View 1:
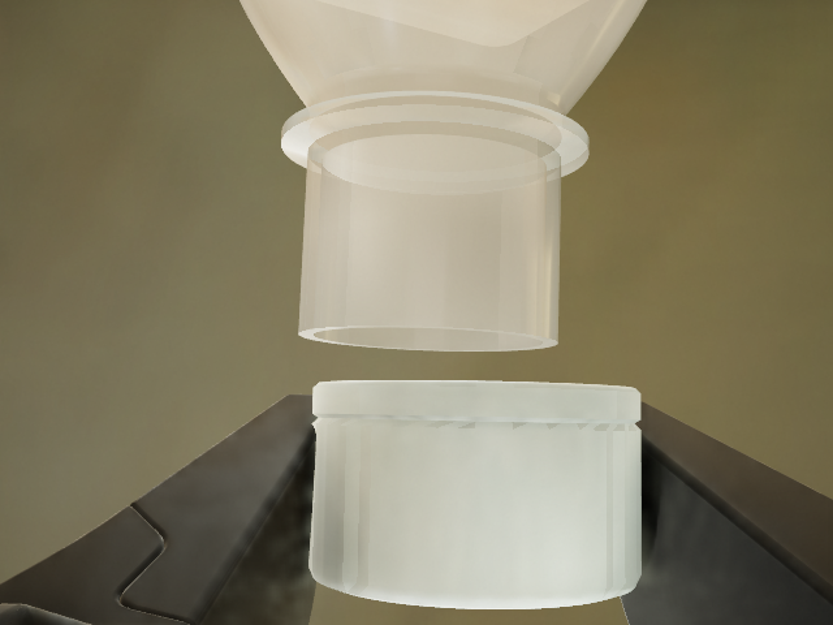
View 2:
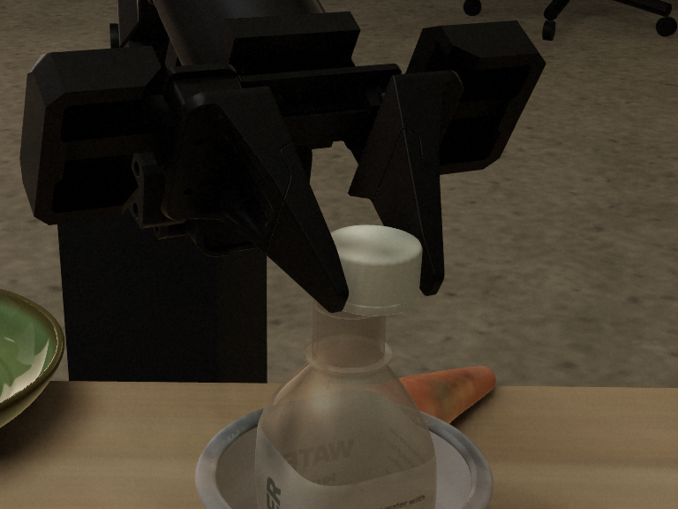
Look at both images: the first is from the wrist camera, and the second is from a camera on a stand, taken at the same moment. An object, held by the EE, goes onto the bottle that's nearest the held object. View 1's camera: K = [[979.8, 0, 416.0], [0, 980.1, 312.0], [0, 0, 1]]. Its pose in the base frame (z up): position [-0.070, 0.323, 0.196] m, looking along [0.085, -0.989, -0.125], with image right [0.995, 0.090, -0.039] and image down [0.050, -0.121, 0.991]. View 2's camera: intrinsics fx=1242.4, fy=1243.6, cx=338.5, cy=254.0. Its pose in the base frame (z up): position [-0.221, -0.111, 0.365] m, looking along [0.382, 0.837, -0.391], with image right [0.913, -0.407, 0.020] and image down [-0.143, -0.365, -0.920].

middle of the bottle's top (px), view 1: [427, 340]
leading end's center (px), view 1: [475, 386]
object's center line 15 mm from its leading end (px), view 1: [473, 538]
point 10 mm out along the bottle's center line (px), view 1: [423, 445]
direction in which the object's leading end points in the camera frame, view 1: [0.02, -0.99, 0.10]
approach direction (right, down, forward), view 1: [0.04, -0.99, 0.12]
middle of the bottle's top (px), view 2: [349, 303]
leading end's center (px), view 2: [370, 294]
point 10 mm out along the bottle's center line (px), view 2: [350, 275]
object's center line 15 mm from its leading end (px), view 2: [372, 253]
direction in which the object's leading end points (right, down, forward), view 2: [-0.05, 0.92, 0.40]
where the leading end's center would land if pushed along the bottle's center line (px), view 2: [369, 305]
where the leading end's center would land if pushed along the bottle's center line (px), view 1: [476, 347]

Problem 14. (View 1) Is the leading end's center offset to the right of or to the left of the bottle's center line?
right

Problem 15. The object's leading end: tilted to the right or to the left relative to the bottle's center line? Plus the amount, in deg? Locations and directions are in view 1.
left, 1°

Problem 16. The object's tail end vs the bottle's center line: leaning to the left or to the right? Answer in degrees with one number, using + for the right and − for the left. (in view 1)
1

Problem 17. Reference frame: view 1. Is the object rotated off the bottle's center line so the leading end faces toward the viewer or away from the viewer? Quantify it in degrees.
toward, 1°

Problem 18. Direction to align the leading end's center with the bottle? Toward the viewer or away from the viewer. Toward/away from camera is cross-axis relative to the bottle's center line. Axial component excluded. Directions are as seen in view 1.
toward

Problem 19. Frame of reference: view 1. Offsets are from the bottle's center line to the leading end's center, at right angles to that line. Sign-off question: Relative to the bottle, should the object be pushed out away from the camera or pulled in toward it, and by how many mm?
In toward the camera, 4.8 mm

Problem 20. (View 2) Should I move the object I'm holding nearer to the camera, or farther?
I should move it farther.

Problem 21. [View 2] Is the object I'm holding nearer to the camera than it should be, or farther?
It's nearer than it should be.
